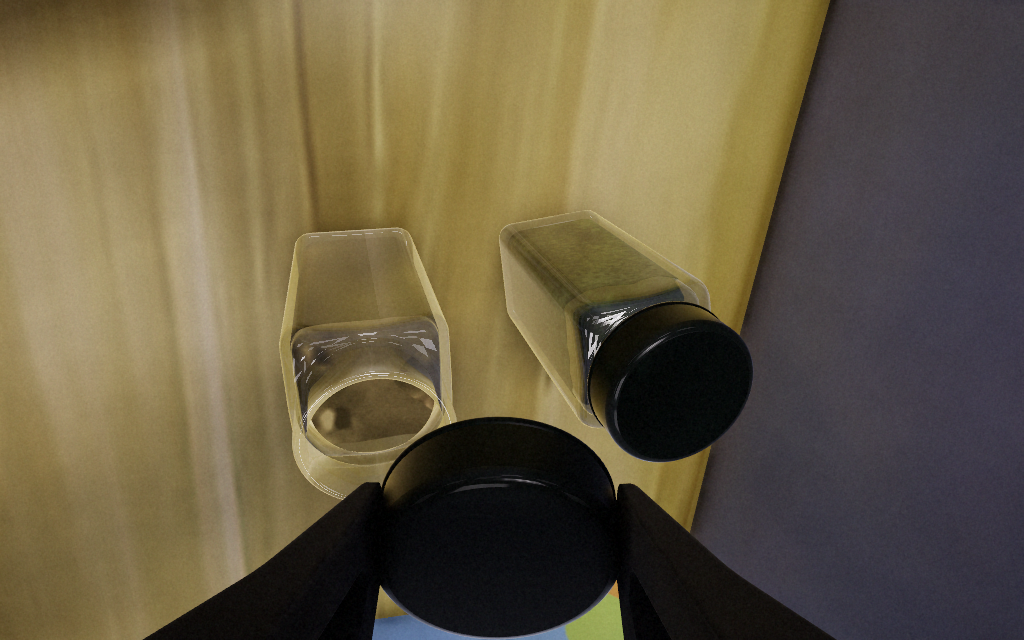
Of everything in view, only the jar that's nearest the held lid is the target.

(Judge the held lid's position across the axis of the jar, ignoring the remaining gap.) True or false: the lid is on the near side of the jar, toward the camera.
True
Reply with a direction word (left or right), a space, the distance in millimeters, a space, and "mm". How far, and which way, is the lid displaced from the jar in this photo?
right 21 mm
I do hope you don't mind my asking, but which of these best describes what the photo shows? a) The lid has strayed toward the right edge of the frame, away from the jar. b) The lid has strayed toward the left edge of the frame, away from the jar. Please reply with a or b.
a
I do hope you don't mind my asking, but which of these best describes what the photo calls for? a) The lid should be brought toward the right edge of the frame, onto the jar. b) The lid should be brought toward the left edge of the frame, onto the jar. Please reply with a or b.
b
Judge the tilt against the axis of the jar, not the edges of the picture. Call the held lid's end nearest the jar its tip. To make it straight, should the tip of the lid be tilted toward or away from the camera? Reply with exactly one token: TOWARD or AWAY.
AWAY
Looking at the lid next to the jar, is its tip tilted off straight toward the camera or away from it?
Its tip is tilted off toward the camera.
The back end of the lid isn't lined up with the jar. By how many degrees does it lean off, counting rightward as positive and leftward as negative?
-15°
